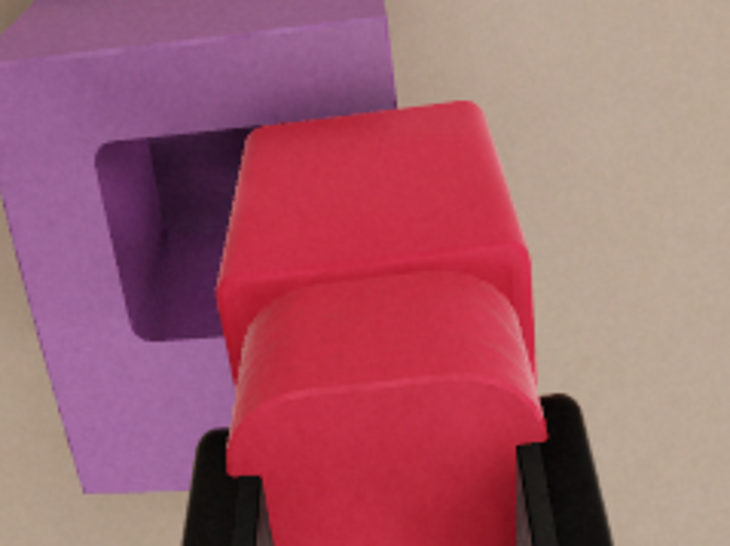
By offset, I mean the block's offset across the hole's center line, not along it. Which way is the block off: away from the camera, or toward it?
toward
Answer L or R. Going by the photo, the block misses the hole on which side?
R
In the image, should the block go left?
Yes
